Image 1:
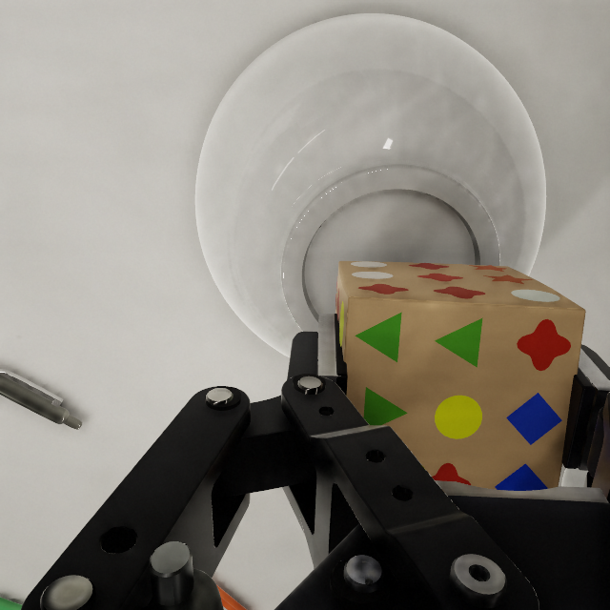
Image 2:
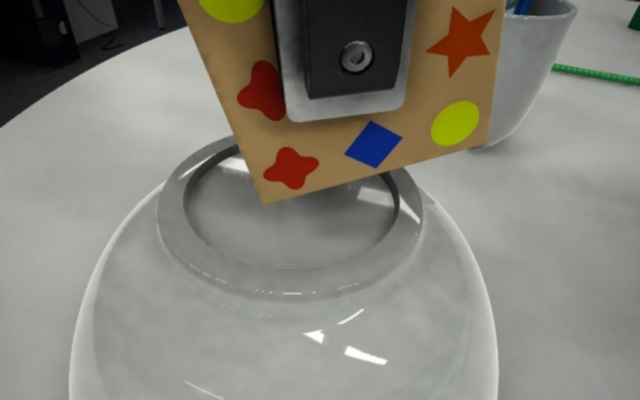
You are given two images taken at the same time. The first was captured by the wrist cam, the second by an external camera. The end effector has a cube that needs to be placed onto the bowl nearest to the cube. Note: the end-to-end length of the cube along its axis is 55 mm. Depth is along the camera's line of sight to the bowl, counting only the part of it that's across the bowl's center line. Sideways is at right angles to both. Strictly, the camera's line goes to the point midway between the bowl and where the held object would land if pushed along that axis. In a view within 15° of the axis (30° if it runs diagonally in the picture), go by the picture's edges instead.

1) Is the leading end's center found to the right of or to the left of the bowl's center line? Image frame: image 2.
Right
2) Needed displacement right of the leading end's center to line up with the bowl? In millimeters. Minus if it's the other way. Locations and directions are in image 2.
-14.0
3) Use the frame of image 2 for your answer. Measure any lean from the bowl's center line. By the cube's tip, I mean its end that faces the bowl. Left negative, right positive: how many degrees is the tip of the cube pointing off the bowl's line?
13°
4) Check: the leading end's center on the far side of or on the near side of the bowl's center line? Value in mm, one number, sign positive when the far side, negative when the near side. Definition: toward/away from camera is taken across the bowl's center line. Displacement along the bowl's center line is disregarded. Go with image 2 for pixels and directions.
10.8
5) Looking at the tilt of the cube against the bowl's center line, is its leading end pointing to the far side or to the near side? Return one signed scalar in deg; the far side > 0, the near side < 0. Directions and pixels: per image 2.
6
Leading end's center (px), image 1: (416, 344)
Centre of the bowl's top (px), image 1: (389, 272)
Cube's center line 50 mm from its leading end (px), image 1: (451, 408)
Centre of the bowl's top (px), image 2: (293, 196)
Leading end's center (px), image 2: (347, 118)
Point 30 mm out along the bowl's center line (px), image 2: (293, 99)
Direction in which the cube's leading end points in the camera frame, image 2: [0.18, 0.70, 0.69]
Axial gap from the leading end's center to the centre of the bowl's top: 20.3 mm
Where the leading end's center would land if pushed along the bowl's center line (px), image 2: (341, 177)
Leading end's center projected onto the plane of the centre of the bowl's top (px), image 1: (406, 314)
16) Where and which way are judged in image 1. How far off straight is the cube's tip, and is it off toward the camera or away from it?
14°, away from the camera
